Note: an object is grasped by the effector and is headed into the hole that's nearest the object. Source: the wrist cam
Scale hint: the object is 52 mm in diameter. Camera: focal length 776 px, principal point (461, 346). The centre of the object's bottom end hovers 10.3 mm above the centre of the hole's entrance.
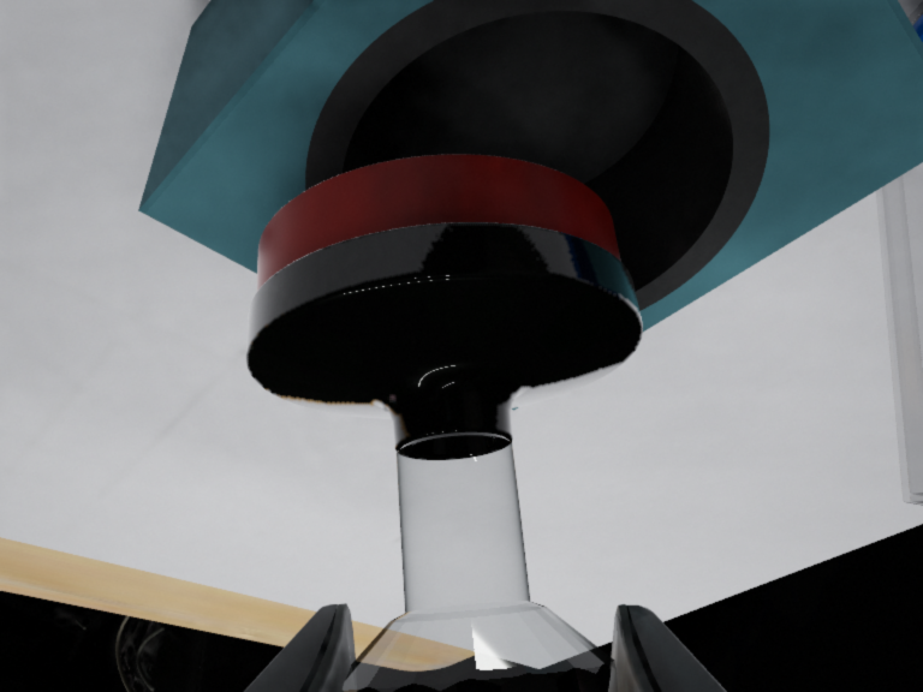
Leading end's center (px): (438, 257)
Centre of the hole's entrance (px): (536, 197)
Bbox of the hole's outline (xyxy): [342, 11, 733, 323]
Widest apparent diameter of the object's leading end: 356 px
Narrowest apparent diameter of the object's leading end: 171 px
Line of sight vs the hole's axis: 41°
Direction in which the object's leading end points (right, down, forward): [-0.09, -0.93, 0.36]
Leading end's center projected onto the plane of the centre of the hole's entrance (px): (434, 209)

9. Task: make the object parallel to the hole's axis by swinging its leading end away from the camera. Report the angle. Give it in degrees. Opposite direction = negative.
+18

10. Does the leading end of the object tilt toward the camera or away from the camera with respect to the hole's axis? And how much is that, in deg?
Toward, 18°

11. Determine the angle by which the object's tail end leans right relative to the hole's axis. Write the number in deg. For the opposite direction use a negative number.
-1

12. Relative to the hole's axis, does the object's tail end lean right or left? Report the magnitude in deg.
Left, 1°

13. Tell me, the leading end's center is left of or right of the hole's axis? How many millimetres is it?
Left, 15.4 mm
